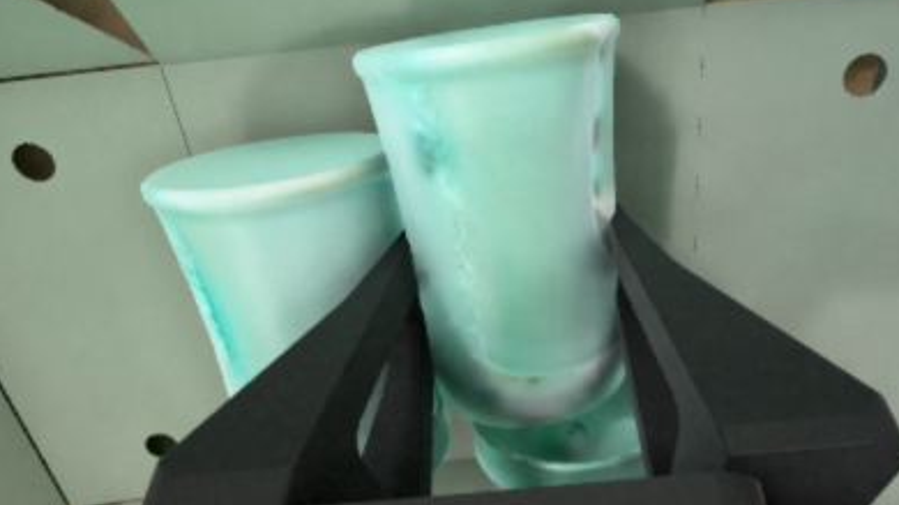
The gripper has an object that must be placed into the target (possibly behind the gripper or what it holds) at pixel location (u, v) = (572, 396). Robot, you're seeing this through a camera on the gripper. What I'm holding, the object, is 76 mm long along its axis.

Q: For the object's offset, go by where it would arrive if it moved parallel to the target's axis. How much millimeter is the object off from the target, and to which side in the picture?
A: 9.6 mm to the left
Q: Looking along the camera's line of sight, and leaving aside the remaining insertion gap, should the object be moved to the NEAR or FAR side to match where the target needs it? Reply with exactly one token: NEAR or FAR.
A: NEAR
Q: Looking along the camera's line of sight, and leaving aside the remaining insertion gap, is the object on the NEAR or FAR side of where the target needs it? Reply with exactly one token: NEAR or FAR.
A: FAR
